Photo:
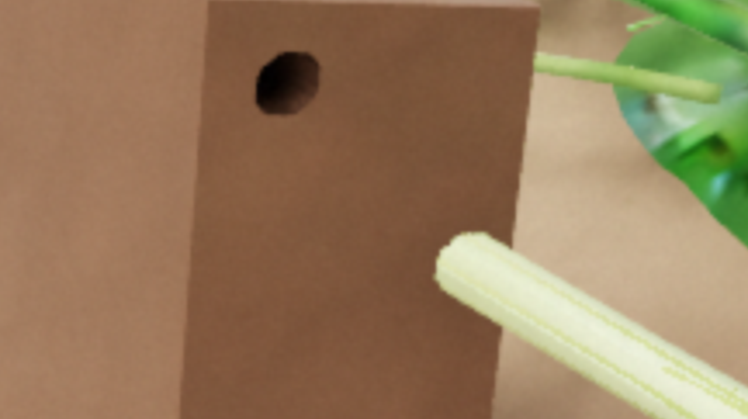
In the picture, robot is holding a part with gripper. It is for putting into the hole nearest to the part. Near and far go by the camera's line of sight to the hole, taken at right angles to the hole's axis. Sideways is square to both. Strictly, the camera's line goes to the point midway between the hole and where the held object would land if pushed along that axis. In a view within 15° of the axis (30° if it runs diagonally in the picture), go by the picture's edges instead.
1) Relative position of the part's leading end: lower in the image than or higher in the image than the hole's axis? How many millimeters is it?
lower, 5 mm

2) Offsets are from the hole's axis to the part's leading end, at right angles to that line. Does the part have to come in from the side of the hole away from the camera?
Yes

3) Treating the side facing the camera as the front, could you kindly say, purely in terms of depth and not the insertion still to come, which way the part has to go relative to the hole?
Toward the front

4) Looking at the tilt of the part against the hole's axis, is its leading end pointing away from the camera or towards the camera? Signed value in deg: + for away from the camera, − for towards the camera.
1.2

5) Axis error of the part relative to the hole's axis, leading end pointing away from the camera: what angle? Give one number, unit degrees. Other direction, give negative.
1.2
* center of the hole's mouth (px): (288, 84)
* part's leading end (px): (456, 257)
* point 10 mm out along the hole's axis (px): (353, 117)
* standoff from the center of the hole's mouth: 22 mm
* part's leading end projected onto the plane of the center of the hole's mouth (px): (305, 170)
